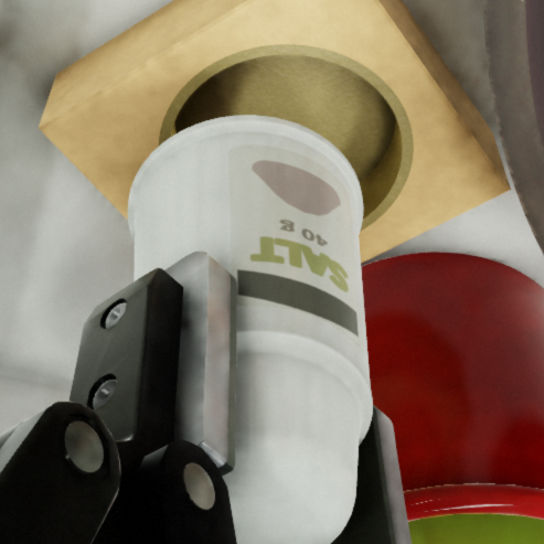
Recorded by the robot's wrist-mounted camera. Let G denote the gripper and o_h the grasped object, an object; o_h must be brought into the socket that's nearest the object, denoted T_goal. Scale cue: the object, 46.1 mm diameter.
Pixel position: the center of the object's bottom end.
(245, 209)
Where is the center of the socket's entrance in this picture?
(285, 154)
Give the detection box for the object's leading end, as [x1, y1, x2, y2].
[129, 113, 362, 294]
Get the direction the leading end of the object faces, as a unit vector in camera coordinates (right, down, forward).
[-0.03, -0.55, 0.84]
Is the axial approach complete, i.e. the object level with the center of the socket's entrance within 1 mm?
no
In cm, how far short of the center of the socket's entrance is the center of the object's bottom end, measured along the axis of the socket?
2.14 cm
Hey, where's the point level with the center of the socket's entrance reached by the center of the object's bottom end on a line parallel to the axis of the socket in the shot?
(247, 146)
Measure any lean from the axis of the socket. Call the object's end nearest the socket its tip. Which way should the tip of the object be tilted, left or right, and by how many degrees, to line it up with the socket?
Right, 3 degrees
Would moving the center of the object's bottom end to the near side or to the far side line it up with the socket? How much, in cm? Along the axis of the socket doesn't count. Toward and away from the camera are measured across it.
0.21 cm to the far side
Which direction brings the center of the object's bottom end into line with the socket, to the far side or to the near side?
far side
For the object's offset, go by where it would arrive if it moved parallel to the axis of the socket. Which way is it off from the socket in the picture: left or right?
Left
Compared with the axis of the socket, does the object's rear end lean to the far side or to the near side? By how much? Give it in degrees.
0°
